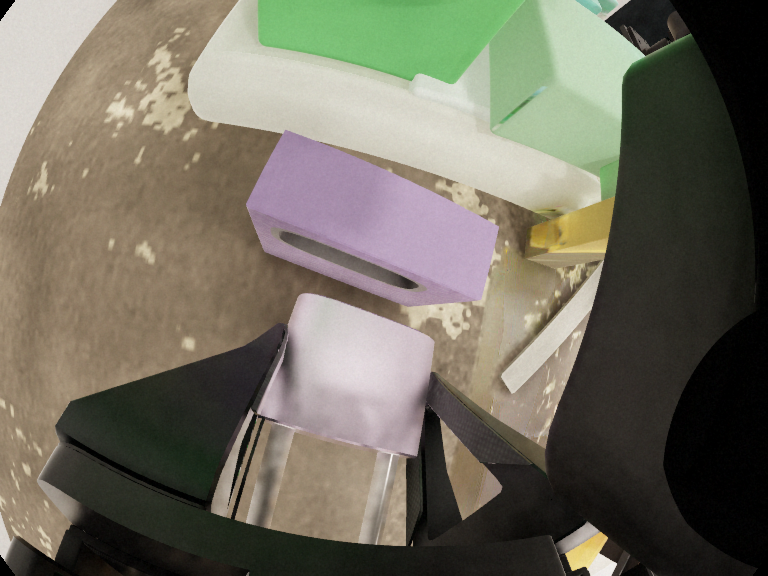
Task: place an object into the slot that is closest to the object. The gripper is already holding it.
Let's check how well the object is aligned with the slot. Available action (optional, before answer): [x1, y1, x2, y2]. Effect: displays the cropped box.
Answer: [220, 176, 620, 576]
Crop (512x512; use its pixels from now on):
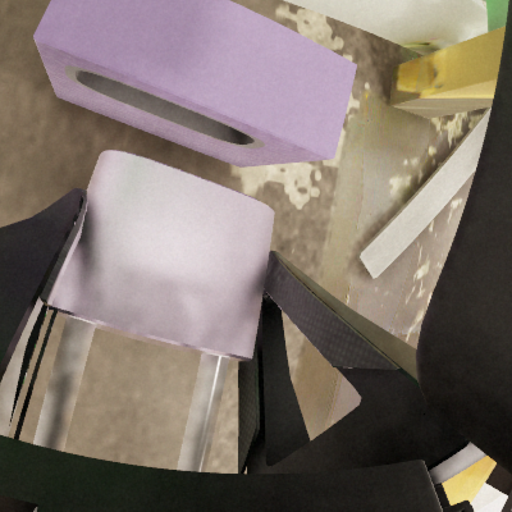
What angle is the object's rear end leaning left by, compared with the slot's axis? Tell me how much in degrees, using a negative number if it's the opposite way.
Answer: -3
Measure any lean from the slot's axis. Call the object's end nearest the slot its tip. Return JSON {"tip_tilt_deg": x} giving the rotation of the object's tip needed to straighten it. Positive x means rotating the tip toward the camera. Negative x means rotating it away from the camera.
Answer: {"tip_tilt_deg": 23}
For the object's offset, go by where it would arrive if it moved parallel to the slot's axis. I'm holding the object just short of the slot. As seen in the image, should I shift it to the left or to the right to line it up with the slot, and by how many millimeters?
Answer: To the left, 13.9 mm
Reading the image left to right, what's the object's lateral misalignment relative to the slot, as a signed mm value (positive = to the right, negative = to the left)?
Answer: +13.9 mm
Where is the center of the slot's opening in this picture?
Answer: x=164, y=110
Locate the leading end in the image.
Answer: x=188, y=186
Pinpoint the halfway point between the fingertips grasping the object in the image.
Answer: x=173, y=242
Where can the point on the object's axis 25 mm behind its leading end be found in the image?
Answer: x=168, y=268
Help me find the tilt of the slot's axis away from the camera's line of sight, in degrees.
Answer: 78
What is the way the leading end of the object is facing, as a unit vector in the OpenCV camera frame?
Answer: [0.19, -0.82, 0.53]
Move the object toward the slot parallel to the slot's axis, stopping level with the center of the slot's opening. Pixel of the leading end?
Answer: x=208, y=125
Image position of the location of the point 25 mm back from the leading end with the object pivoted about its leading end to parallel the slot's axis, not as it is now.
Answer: x=160, y=267
